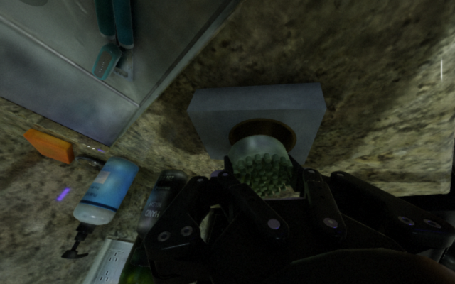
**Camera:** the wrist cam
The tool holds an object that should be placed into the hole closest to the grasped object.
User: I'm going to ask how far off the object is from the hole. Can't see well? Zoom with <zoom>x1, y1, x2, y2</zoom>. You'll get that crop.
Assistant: <zoom>180, 80, 310, 210</zoom>
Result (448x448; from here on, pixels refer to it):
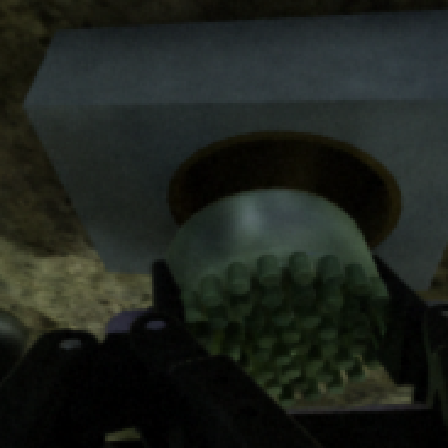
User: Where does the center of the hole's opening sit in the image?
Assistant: (279, 210)
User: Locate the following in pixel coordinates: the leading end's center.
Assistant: (260, 256)
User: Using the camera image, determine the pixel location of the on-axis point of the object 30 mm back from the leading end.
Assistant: (277, 336)
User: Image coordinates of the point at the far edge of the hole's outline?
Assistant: (274, 264)
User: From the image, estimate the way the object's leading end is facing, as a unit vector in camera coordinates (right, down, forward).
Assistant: [-0.03, -0.67, 0.74]
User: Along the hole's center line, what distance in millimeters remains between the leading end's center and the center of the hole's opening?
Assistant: 7.6 mm
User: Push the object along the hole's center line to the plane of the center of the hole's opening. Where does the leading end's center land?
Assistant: (261, 236)
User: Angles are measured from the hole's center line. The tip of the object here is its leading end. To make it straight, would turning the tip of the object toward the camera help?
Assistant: Yes
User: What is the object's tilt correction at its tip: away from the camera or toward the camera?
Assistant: The tip needs 11° toward the camera.
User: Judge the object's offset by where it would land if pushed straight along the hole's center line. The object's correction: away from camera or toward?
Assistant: Toward the camera.
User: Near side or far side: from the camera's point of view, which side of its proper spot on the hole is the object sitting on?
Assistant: Far side
